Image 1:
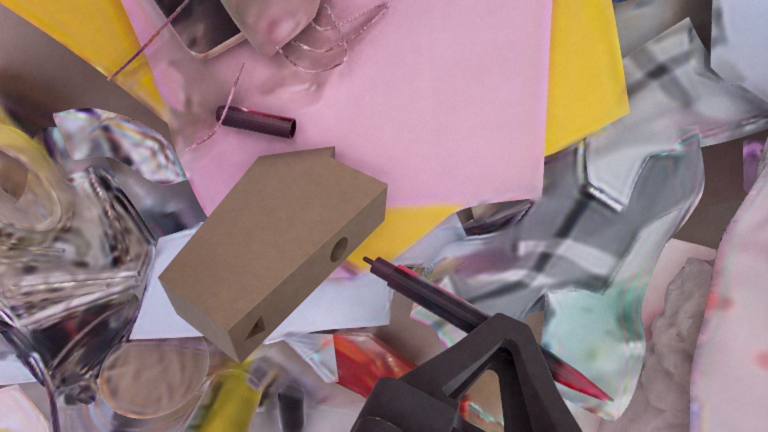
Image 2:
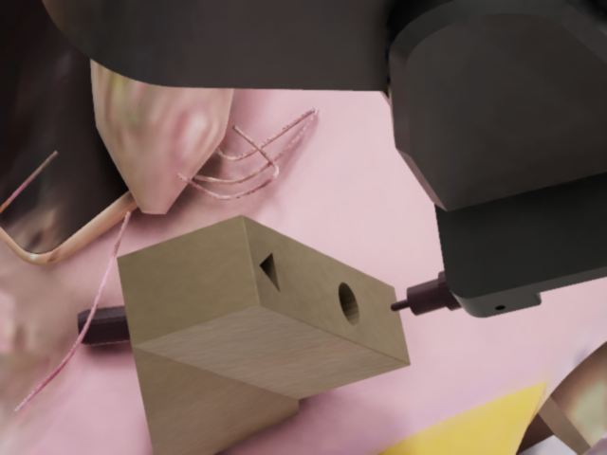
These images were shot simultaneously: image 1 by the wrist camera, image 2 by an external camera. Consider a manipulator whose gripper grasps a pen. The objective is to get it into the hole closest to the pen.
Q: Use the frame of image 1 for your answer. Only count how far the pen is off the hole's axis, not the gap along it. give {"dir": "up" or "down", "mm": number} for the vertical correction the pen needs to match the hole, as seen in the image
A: {"dir": "down", "mm": 2.3}
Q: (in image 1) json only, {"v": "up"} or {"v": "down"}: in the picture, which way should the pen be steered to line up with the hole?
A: {"v": "down"}
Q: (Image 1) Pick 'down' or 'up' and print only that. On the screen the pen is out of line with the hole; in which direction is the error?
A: up
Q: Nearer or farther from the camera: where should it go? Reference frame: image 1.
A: nearer
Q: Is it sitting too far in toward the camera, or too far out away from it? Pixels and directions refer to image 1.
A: Too far out away from it
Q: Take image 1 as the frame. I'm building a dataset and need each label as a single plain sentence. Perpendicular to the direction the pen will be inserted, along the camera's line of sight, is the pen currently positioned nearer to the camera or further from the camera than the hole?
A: It is positioned further from the camera.
